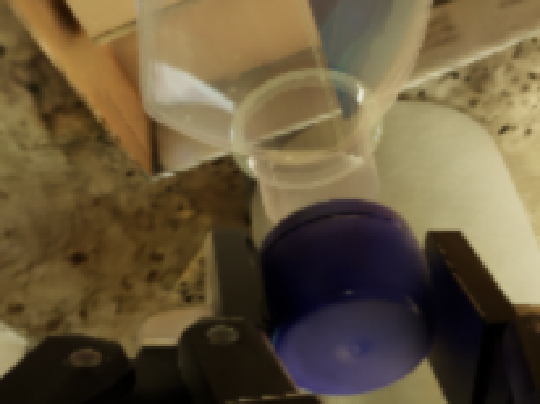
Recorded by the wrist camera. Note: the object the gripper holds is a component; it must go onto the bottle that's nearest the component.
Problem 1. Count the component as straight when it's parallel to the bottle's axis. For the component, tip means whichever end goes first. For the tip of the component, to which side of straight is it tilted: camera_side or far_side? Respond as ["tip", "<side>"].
["tip", "far_side"]
